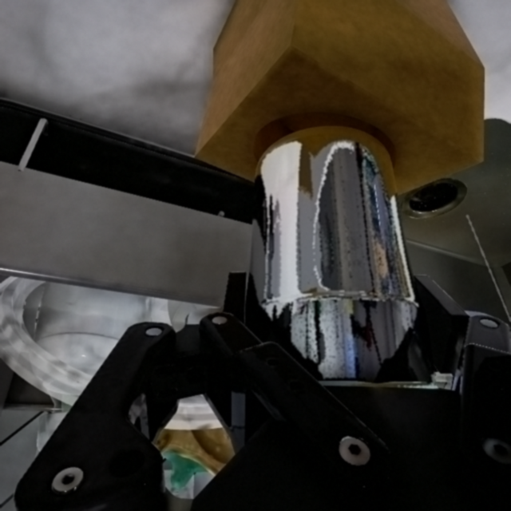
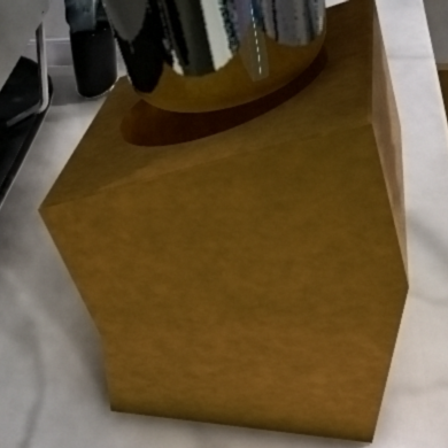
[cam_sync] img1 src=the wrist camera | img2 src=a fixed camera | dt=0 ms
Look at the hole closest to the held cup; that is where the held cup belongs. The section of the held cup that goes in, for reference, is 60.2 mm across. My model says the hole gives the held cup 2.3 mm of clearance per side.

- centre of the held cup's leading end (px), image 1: (320, 162)
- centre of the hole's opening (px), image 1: (322, 158)
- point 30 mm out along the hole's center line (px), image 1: (313, 218)
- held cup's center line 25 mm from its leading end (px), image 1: (323, 213)
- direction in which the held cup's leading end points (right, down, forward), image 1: [0.01, -0.94, 0.35]
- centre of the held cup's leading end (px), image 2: (226, 66)
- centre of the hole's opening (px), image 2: (218, 90)
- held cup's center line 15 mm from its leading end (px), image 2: (217, 19)
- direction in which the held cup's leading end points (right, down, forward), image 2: [0.32, 0.69, 0.64]
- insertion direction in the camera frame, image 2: [0.41, 0.76, 0.50]
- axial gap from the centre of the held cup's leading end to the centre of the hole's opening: 5.3 mm
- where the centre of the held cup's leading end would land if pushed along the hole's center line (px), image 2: (232, 83)
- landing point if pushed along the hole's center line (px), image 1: (322, 152)

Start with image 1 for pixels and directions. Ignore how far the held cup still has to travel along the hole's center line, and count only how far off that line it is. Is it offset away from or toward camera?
Toward

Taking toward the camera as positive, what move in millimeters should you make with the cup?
-4.8 mm

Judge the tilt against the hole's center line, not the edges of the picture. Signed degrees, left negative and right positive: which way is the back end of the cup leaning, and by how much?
+10°

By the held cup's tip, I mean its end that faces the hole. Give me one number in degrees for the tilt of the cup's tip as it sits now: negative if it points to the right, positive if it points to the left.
+10°

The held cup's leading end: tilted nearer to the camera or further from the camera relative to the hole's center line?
further

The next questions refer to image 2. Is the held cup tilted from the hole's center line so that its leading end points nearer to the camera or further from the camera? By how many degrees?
9° further
